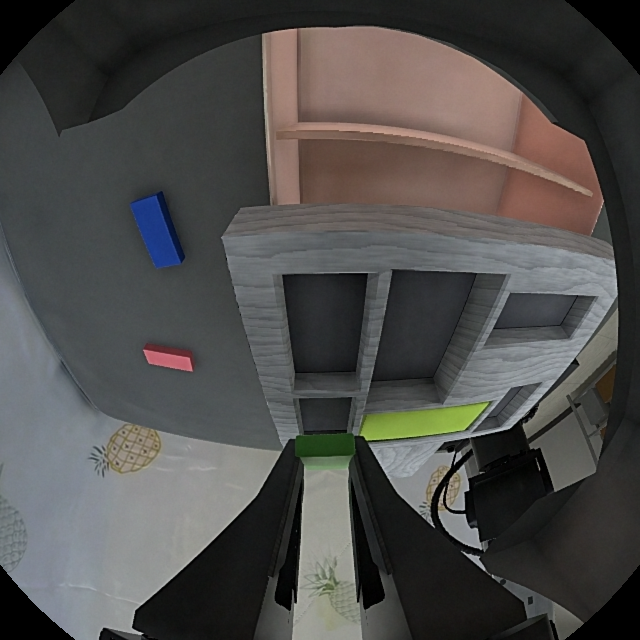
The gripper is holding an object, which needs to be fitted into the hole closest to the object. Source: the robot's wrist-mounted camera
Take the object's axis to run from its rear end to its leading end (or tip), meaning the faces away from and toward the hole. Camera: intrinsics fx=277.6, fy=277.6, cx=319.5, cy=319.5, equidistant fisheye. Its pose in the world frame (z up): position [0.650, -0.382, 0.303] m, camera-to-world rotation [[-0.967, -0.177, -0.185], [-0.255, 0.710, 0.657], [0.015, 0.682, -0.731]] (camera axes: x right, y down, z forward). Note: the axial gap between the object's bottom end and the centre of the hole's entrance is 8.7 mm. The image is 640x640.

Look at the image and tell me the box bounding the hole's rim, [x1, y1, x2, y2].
[294, 397, 358, 446]
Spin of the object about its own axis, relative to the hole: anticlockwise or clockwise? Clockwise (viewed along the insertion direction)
anticlockwise
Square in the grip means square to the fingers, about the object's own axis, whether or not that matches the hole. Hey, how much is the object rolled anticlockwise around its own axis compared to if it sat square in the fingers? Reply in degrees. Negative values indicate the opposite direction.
+2
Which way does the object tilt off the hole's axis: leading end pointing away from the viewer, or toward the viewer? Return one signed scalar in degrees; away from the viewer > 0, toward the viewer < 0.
-10
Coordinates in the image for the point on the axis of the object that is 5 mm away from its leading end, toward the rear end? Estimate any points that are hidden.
[326, 458]
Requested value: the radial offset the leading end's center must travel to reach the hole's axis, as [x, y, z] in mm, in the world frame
[-0.3, 0.0, 0.0]
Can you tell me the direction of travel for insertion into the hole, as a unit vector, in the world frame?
[0.00, 0.00, -1.00]
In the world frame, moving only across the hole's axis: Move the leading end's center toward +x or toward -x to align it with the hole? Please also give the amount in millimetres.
-x, 0.3 mm
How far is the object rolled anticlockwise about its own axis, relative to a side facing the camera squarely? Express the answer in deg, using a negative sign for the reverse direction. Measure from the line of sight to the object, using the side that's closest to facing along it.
+1
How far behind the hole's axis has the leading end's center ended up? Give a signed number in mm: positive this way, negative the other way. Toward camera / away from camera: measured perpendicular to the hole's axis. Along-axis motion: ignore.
-0.1
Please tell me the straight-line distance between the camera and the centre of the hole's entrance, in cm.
11.7 cm
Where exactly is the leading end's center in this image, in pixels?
[325, 445]
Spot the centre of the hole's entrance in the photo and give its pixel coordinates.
[325, 426]
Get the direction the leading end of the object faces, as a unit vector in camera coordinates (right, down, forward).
[-0.03, -0.80, 0.60]
